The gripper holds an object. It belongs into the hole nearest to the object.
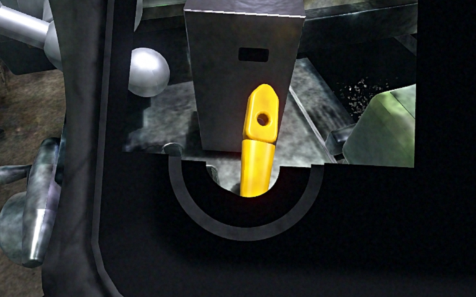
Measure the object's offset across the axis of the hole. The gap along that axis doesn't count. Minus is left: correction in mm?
-5 mm
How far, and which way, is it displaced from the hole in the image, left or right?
5 mm right
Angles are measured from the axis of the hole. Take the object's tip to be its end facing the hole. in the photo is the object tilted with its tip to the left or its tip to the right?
right
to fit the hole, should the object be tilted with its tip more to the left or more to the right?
left
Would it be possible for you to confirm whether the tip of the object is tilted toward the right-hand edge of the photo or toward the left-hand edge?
It is tilted toward the right-hand edge.
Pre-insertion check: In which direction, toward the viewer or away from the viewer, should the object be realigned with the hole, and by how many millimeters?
Toward the viewer, 4 mm
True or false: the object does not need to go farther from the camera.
True
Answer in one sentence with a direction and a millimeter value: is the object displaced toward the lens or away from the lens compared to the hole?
It is displaced 4 mm away from the lens.
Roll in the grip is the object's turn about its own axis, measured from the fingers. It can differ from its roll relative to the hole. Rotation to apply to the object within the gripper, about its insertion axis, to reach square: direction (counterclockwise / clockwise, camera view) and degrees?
counterclockwise, 16°
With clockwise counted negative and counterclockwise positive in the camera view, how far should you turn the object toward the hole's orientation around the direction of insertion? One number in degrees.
+16°
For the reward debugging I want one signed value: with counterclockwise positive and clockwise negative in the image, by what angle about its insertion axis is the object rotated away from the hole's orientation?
-16°
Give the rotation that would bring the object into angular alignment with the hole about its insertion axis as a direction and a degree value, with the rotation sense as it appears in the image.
anticlockwise 16 deg
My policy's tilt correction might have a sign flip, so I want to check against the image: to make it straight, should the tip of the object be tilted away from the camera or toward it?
The tip should be tilted away from the camera.
